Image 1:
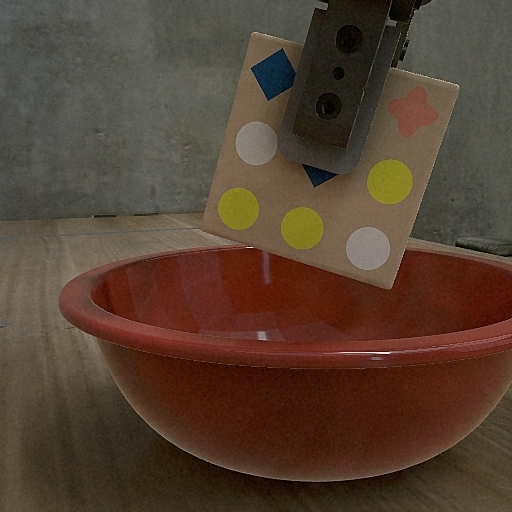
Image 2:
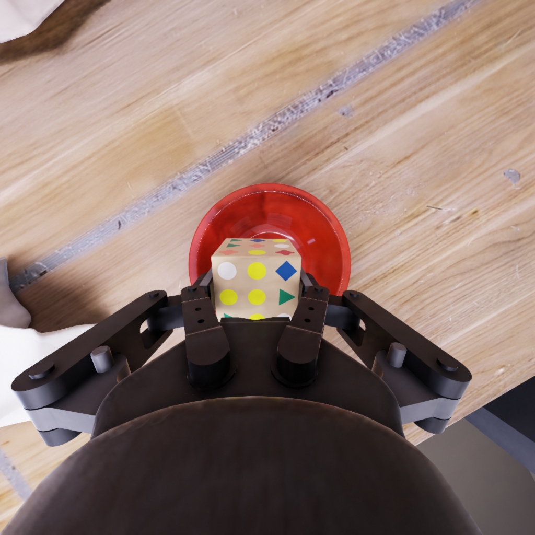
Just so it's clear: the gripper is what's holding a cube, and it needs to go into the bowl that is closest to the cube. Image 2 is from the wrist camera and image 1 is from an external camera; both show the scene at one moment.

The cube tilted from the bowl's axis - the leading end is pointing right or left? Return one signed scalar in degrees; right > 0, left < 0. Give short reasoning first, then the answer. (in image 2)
Leading end at (257,267)
50 mm back along its center line: (256,292)
If it were straight, that would be at (256,272)
The difference has a component of 0.6 px right
At about 1.45 px/mm, that's 0.6 / 1.45 = 0.4 mm
Its tail end leans asin(0.4 / 50) = 0° that way
So: 0
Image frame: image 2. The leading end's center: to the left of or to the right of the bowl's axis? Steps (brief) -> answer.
Leading end at (257,267), bowl at (270,266)
Gap along the axis ≈ 12.0 mm
Pushed straight in, it lands at (257,267)
Its miss has a component of 13.0 px left
Scale that way ≈ 0.99 px/mm
Offset = 13.0 / 0.99 = 13.1 mm
So: left
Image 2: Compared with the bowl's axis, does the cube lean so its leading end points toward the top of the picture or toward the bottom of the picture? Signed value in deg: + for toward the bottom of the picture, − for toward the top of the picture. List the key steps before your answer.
Leading end at (257,267)
50 mm back along its center line: (256,292)
If it were straight, that would be at (256,272)
The difference has a component of 20.3 px toward the bottom of the picture
At about 1.44 px/mm, that's 20.3 / 1.44 = 14.1 mm
Its tail end leans asin(14.1 / 50) = 16° that way, so its leading end points toward the top of the picture
So: -16
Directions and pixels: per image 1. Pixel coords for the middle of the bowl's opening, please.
(305,275)
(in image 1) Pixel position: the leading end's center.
(303,247)
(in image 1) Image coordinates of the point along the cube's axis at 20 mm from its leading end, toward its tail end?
(321,187)
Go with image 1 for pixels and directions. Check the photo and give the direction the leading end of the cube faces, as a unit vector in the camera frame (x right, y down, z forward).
[-0.27, 0.94, 0.20]
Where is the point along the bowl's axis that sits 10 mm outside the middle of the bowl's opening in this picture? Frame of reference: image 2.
(271,267)
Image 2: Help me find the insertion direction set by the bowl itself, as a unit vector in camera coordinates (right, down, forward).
[-0.03, -0.06, 1.00]
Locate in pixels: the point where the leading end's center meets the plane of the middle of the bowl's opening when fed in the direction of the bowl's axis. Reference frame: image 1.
(303,283)
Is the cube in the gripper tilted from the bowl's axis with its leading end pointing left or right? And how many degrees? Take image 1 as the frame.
left, 16°
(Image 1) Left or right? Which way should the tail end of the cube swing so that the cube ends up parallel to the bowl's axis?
left
